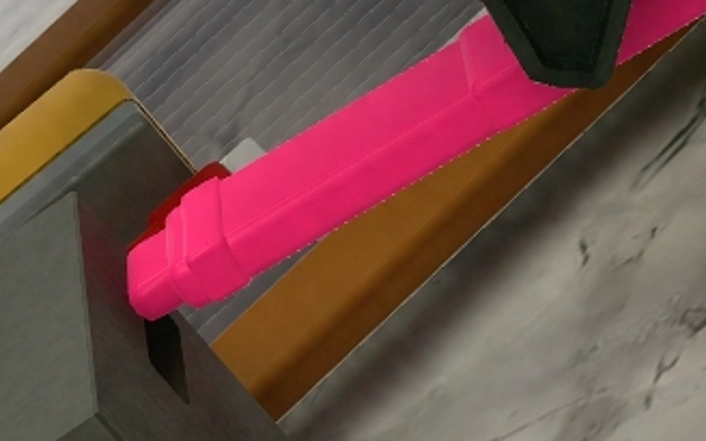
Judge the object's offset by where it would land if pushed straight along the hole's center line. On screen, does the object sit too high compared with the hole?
Yes
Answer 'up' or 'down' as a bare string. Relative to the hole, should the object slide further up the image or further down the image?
down
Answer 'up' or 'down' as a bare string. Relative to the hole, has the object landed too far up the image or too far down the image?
up
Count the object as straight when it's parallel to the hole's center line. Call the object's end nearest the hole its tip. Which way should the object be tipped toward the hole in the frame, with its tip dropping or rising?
dropping
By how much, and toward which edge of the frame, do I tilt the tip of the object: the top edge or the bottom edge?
4° toward the bottom edge
